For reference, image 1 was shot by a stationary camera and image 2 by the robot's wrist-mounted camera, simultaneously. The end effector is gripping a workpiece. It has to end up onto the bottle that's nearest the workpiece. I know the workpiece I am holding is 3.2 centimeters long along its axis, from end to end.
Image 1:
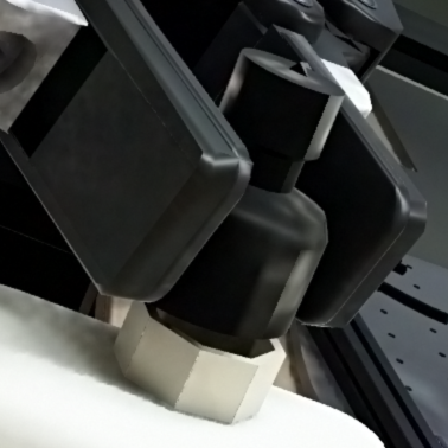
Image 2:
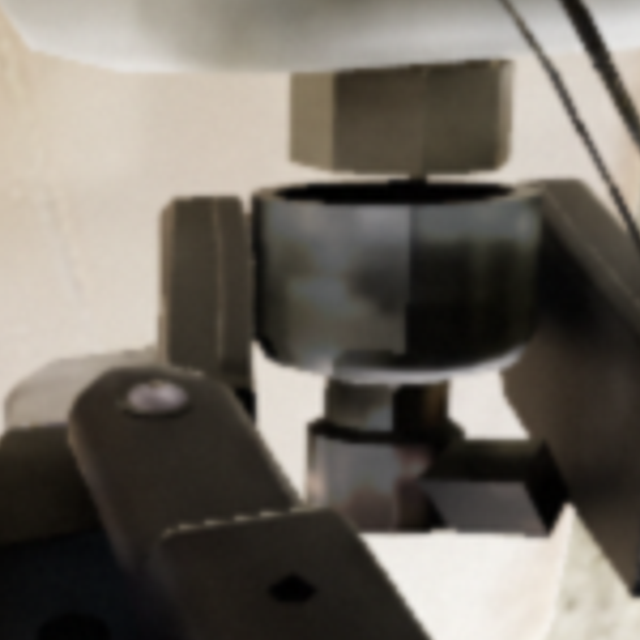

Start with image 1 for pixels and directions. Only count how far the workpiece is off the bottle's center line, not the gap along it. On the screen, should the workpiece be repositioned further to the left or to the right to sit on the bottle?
It should be repositioned further to the right.

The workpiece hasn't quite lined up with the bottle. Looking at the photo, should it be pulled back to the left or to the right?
It should be pulled back to the right.

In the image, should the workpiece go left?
No

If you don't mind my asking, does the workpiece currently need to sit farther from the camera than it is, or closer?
closer

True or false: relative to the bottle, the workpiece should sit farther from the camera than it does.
False

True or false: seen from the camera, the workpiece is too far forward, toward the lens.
False
